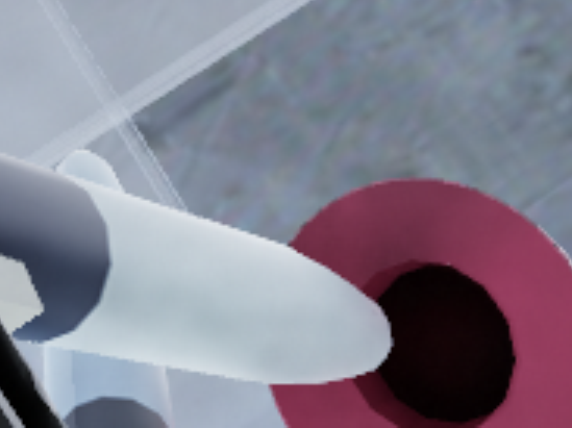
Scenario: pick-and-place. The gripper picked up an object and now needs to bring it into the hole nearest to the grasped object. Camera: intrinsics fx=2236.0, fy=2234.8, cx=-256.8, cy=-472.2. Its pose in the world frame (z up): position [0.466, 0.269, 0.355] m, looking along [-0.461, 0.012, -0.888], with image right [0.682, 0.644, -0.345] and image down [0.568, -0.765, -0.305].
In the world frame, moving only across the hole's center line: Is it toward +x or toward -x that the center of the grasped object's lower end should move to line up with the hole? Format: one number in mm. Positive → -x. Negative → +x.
-3

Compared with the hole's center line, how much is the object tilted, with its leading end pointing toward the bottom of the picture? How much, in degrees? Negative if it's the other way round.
5

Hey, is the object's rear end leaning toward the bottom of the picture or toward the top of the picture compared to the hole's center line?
Up

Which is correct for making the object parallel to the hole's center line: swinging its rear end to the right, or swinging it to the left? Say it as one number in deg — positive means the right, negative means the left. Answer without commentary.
11

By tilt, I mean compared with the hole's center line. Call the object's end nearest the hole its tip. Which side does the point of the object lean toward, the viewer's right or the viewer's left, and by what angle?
The viewer's right, 11°

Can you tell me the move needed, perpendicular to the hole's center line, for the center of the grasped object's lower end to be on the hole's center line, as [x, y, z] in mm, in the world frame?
[3.5, 2.4, 0.0]

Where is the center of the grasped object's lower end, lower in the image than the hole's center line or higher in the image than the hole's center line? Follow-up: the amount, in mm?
Higher, 1 mm

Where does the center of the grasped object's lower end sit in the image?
(377, 340)

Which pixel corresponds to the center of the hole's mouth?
(427, 347)

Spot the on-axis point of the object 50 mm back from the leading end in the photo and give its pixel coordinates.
(166, 286)

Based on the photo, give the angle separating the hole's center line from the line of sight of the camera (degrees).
4°

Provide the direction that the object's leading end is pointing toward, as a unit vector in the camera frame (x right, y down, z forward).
[0.52, 0.36, 0.78]

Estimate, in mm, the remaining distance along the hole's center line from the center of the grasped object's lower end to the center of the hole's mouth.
Hard to tell when looking along the axis: about 0 to 15 mm. A look from the side would settle it.

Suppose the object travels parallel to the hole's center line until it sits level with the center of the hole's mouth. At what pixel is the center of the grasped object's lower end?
(377, 340)

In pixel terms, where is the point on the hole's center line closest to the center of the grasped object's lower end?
(427, 347)
